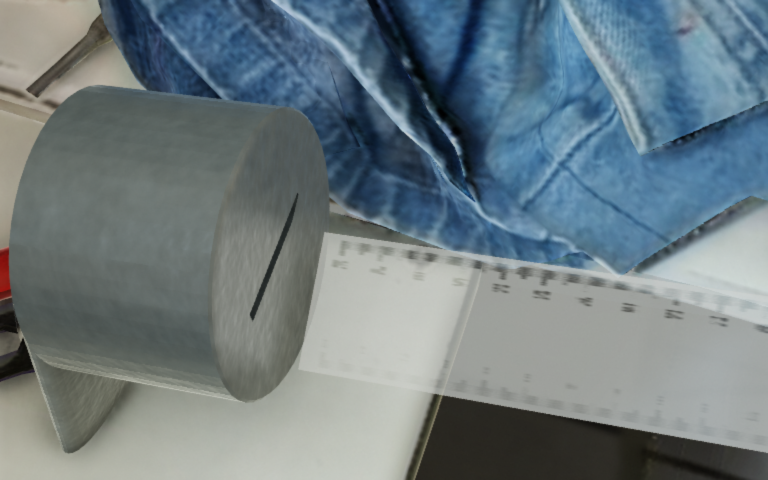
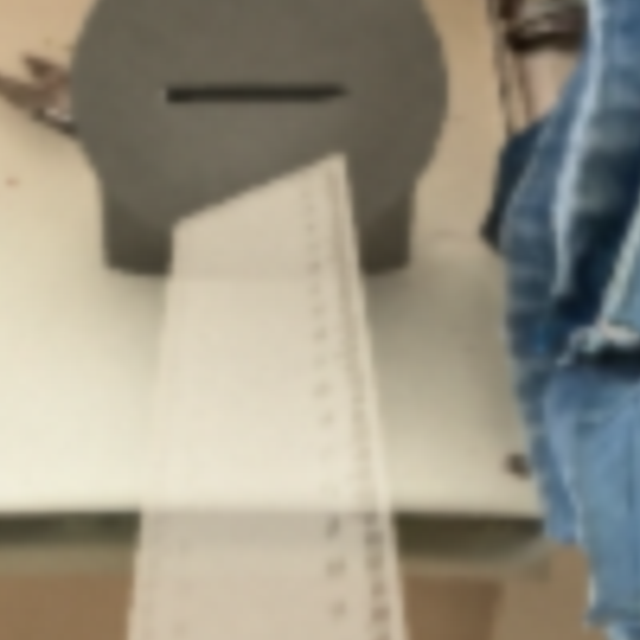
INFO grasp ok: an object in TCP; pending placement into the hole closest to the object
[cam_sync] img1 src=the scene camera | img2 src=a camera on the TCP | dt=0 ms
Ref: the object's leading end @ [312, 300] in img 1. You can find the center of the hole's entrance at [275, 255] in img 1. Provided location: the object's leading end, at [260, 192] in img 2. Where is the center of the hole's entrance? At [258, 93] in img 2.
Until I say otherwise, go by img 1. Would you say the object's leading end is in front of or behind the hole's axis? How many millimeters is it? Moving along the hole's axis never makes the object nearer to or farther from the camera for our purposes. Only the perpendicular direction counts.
16 mm behind
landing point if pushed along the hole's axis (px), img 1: [294, 298]
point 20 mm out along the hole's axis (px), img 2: [259, 122]
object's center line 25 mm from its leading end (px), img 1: [410, 316]
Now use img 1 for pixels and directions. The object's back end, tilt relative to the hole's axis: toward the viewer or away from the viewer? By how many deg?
1 degree toward
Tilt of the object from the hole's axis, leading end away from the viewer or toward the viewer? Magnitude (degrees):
1 degree away
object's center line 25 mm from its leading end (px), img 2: [260, 234]
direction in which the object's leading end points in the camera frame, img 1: [-0.94, -0.13, 0.33]
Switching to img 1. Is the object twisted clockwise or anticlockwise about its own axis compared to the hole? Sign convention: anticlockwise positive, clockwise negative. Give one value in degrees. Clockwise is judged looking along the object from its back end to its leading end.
25
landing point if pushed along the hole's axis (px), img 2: [260, 184]
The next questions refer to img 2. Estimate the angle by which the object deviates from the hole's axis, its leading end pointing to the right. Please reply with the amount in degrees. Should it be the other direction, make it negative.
0
